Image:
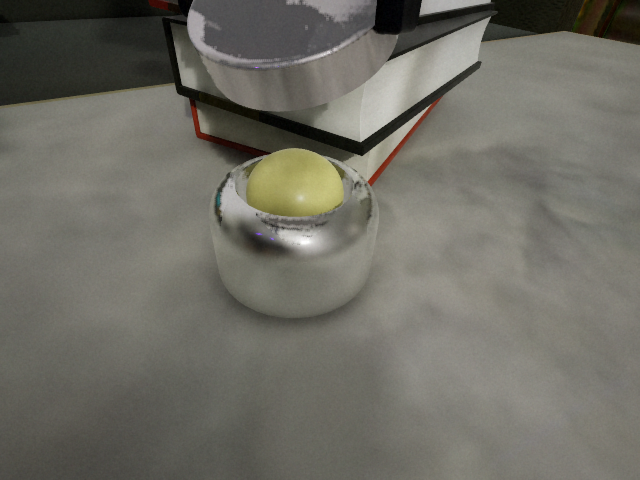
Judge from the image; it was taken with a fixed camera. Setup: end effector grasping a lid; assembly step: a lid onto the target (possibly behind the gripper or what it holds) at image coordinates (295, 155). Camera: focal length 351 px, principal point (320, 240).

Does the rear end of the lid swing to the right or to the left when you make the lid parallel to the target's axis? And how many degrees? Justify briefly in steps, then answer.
Lower end at (299, 38)
10 mm back along its center line: (292, 7)
If it were straight, that would be at (300, 2)
The difference has a component of 7.8 px to the left
At about 3.29 px/mm, that's 7.8 / 3.29 = 2.4 mm
Its rear end leans asin(2.4 / 10) = 14° that way, so its lower end points to the right
Final answer: 14 deg right
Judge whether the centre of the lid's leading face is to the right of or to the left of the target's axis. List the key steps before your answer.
Lower end at (299, 38), target at (295, 155)
Gap along the axis ≈ 41.5 mm
Pushed straight on, it lands at (299, 155)
Its miss has a component of 4.0 px to the right
Scale that way ≈ 2.49 px/mm
Offset = 4.0 / 2.49 = 1.6 mm
Final answer: right
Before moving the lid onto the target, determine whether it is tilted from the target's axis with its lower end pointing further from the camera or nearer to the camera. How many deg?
23 deg further
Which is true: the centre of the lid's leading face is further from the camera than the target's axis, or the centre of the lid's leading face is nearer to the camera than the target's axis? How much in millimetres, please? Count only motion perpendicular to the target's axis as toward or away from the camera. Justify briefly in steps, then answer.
Lower end at (299, 38), target at (295, 155)
Gap along the axis ≈ 41.5 mm
Pushed straight on, it lands at (299, 155)
Its miss has a component of 0.4 px nearer to the camera
Scale that way ≈ 1.15 px/mm
Offset = 0.4 / 1.15 = 0.3 mm
Final answer: 0.3 mm nearer
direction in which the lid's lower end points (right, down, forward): [0.18, 0.43, 0.88]
